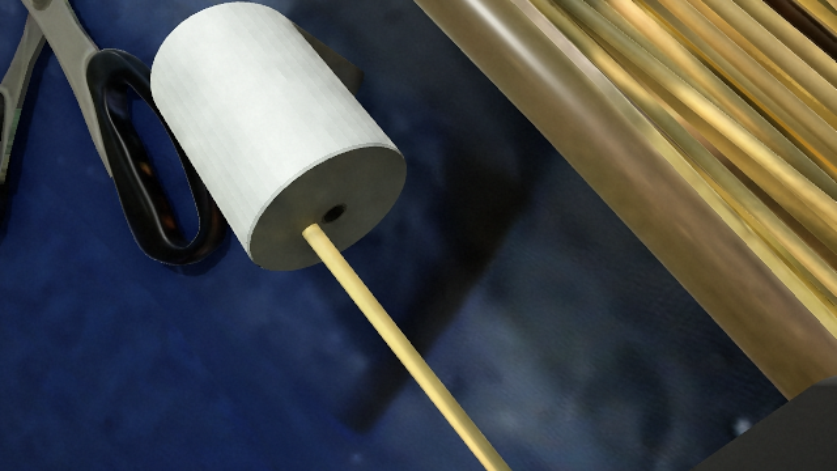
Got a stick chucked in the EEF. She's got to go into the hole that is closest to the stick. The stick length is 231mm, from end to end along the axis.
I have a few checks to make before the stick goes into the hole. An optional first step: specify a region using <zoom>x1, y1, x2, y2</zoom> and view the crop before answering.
<zoom>220, 160, 390, 330</zoom>
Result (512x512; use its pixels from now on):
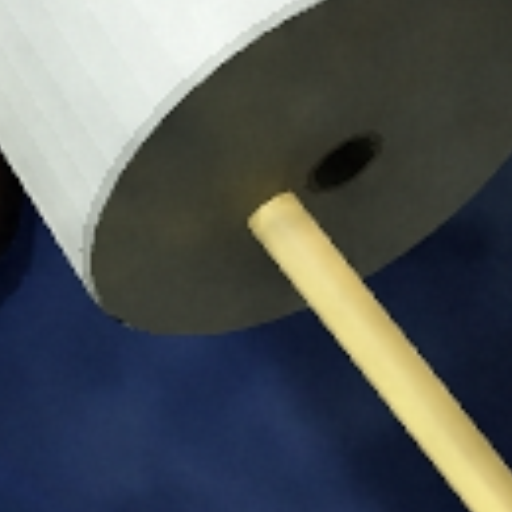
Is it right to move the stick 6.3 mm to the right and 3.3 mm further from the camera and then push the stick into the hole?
No. Swing the stick's tail end 4 deg to the left and 15 deg nearer to the camera, pivoting on its leading end. Then make that move, and guide it straight in.
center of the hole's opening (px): (344, 163)
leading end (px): (269, 208)
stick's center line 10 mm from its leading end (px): (357, 317)
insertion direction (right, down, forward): [-0.58, -0.74, 0.34]
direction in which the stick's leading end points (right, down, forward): [-0.64, -0.77, 0.07]
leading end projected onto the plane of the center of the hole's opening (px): (259, 194)
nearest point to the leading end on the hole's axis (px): (354, 176)
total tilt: 16 deg
